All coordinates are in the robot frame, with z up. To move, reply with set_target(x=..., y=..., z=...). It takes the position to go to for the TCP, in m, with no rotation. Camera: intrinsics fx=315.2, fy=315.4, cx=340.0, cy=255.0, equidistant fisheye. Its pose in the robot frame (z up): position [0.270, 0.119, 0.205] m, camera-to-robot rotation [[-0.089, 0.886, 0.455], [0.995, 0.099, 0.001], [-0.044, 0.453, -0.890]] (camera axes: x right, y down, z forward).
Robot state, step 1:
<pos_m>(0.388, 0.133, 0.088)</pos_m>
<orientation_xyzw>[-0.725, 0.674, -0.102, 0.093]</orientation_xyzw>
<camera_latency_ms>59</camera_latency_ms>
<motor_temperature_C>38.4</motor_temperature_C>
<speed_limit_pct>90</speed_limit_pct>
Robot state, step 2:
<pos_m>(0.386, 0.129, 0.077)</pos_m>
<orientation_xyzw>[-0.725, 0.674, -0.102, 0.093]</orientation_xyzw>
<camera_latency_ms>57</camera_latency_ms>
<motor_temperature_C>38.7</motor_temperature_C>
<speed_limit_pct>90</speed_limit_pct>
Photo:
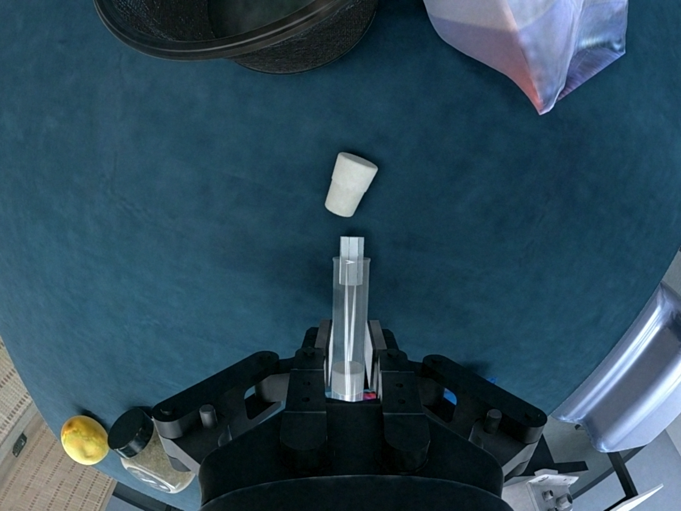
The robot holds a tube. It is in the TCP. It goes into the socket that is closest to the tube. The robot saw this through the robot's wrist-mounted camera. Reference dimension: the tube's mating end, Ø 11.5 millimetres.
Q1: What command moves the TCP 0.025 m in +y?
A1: set_target(x=0.386, y=0.154, z=0.077)
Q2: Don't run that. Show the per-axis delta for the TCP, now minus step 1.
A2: (-0.002, -0.004, -0.011)
